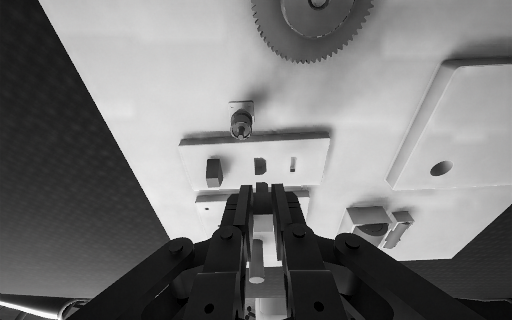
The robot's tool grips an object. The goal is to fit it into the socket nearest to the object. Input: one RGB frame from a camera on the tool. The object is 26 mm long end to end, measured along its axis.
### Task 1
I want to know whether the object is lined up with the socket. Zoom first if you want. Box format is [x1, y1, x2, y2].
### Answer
[200, 130, 310, 240]
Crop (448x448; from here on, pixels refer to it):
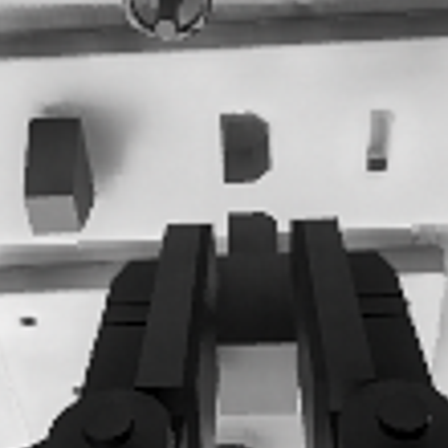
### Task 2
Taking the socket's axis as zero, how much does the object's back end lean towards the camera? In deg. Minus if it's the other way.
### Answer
-6
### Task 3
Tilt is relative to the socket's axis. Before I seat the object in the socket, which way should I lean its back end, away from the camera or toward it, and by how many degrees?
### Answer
Toward the camera, by 6 degrees.
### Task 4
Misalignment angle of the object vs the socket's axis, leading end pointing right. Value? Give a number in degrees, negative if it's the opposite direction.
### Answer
+2
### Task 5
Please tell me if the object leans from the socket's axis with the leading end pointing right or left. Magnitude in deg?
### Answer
2° right
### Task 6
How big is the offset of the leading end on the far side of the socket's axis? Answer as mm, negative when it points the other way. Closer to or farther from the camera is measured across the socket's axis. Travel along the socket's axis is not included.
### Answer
-3.8
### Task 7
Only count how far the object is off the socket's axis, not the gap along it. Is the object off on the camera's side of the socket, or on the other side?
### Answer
the camera's side
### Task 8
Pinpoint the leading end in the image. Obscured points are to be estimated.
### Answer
(253, 242)
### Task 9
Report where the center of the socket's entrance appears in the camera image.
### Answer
(246, 148)
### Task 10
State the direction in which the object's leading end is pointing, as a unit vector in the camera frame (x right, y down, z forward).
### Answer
[0.00, -0.70, 0.72]
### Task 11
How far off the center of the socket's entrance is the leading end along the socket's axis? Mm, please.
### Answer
29.9 mm
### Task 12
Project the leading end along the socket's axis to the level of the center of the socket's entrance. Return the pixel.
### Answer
(246, 134)
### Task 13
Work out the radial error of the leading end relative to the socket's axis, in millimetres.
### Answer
3.8
